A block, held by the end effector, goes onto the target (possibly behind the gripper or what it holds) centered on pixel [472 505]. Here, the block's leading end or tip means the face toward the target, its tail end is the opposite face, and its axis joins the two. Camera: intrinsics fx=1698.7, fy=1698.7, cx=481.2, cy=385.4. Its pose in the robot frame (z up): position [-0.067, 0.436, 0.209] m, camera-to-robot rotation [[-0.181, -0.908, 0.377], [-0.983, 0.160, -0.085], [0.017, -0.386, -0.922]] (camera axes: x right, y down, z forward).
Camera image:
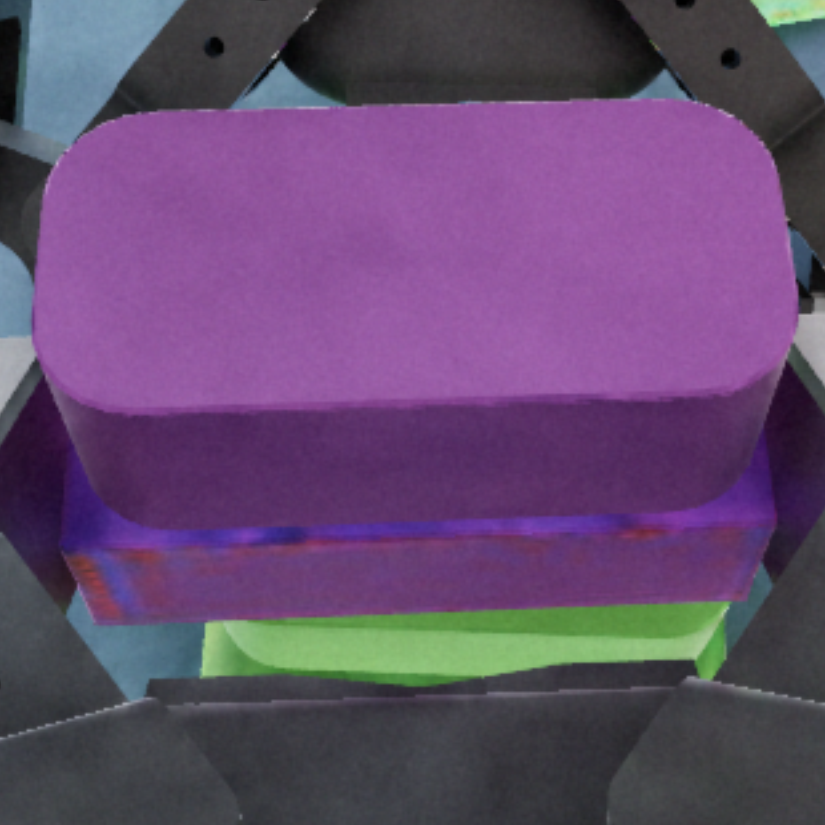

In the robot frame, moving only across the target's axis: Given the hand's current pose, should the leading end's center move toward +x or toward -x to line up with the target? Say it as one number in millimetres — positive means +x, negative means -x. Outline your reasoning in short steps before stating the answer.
Move to the right ≈ 5.7 mm, along [-0.17, -0.99, 0.00]
Move further from the camera ≈ 2.3 mm, along [0.99, -0.17, 0.00]
x: 5.7 × -0.17 + 2.3 × 0.99 = 1.3 mm
=> +1.3
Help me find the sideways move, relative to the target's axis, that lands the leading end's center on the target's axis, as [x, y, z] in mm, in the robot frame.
[1.3, -6.0, 0.0]
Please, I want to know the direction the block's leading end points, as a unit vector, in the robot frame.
[-0.10, 0.02, -0.99]
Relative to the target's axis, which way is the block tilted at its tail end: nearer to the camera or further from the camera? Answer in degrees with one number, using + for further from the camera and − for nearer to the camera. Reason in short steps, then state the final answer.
If it were straight, the block would be seen about 20° from end-on
It's seen about 26° from end-on
Its tail end leans 26 - 20 = 6° further from the camera, so its leading end points nearer to the camera
=> +6
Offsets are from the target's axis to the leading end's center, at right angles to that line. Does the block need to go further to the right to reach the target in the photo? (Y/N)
Y
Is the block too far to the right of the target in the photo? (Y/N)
N
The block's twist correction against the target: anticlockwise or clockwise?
The twist correction is clockwise.
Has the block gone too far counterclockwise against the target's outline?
Yes
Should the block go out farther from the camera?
Yes
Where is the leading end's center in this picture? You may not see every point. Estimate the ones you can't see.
x=419, y=469
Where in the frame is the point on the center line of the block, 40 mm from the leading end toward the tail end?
x=413, y=256
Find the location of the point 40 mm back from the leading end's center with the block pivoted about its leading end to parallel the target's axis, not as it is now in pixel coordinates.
x=410, y=300
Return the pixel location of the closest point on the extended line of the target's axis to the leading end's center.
x=474, y=448
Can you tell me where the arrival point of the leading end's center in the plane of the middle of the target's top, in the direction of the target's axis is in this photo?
x=422, y=525
